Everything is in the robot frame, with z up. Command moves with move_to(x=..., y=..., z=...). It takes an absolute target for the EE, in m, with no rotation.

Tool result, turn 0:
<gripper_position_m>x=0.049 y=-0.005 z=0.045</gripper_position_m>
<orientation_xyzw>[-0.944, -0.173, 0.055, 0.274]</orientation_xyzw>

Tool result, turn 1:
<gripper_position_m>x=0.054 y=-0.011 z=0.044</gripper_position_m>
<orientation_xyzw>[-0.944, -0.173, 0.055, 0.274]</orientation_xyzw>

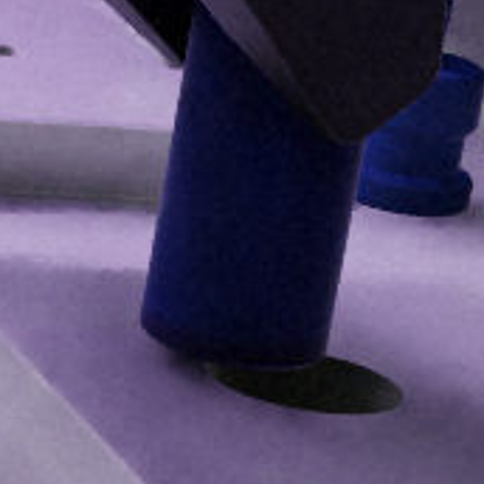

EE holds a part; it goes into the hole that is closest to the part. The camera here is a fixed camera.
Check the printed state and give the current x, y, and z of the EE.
x=0.054 y=-0.011 z=0.044

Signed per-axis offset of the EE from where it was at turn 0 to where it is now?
x=0.005 y=-0.006 z=-0.001

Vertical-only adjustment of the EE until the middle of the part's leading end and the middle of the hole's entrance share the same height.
move_to(x=0.054, y=-0.011, z=0.042)

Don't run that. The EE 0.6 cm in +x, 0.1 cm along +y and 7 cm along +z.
move_to(x=0.060, y=-0.010, z=0.114)
